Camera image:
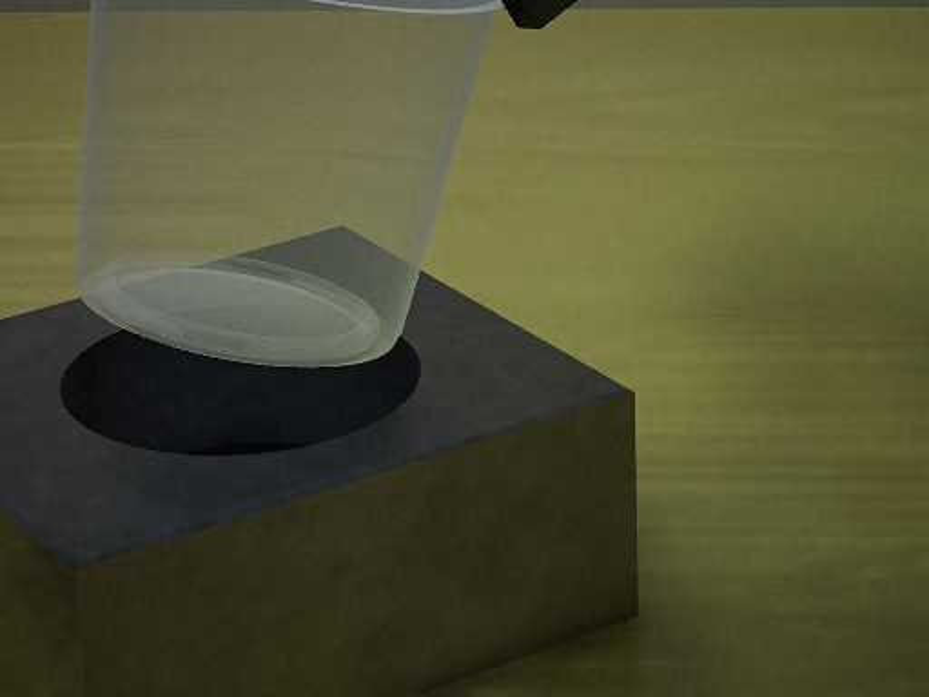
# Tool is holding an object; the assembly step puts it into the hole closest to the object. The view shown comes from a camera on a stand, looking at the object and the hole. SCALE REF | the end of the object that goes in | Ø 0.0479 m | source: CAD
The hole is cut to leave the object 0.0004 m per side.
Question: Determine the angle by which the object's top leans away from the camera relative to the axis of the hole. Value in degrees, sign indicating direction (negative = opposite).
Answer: 6

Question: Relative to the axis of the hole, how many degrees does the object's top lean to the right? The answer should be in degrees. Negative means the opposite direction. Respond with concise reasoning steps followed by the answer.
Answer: Leading end at [236, 317]
30 mm back along its center line: [274, 102]
If it were straight, that would be at [221, 106]
The difference has a component of 52.6 px to the right
At about 7.66 px/mm, that's 52.6 / 7.66 = 6.9 mm
Its top leans asin(6.9 / 30) = 13° that way, so its leading end points to the left
Final answer: 13

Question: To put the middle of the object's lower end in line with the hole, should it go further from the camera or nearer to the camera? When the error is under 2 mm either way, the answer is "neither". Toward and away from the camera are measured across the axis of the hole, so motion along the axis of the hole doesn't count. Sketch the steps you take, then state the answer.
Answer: Leading end at [236, 317], hole at [240, 376]
Gap along the axis ≈ 8.8 mm
Pushed straight in, it lands at [240, 377]
Its miss has a component of 1.2 px nearer to the camera
Scale that way ≈ 3.08 px/mm
Offset = 1.2 / 3.08 = 0.4 mm
Final answer: neither

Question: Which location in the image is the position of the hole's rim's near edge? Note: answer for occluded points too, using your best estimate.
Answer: [246, 454]

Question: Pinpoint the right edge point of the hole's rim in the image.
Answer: [420, 363]

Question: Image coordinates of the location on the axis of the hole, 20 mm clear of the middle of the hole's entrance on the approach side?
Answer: [231, 239]

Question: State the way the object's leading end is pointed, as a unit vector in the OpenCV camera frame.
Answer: [-0.19, 0.94, 0.28]

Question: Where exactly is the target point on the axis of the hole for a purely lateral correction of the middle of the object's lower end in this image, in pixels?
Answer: [236, 316]
